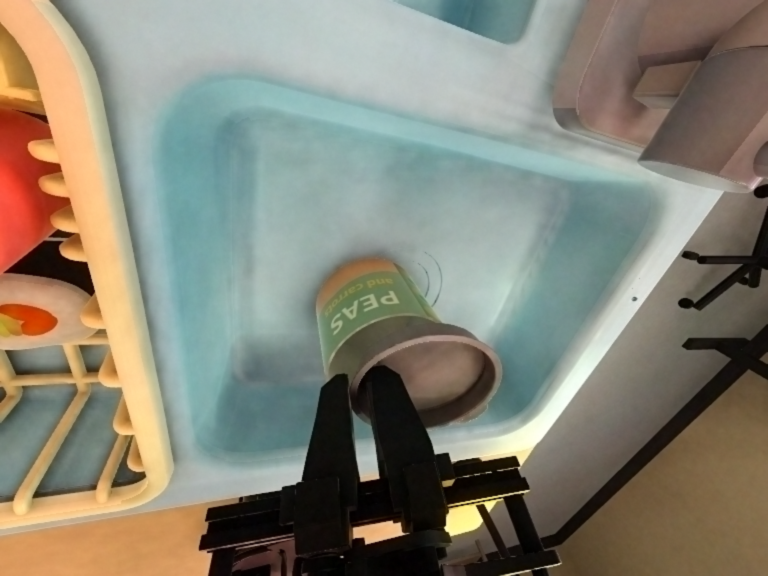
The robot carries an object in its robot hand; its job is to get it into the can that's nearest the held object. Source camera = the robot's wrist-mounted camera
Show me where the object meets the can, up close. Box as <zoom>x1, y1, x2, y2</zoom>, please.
<zoom>270, 240, 530, 500</zoom>
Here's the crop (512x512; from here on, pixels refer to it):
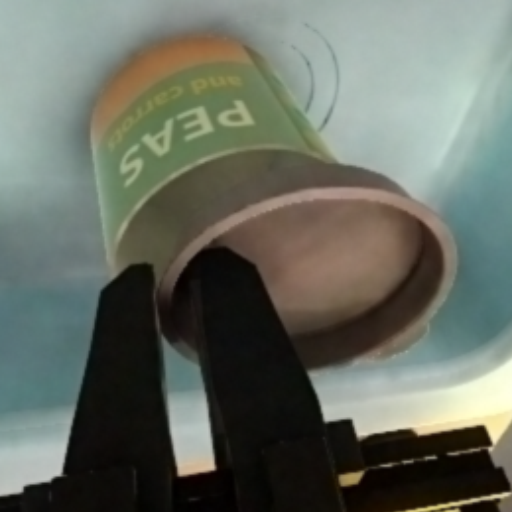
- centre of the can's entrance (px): (241, 251)
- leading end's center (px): (297, 259)
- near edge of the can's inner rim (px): (198, 163)
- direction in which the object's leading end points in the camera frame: [-0.13, -0.58, 0.80]
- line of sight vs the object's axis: 53°
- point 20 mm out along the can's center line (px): (267, 319)
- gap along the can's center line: 8 mm
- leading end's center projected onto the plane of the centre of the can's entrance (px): (285, 235)
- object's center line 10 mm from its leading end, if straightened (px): (314, 292)
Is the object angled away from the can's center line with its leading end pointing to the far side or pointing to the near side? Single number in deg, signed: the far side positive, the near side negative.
-1
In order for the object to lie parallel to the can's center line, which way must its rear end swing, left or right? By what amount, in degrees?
8° right
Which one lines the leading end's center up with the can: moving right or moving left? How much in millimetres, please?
11 mm left
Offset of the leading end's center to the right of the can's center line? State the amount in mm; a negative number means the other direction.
11
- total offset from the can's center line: 12 mm
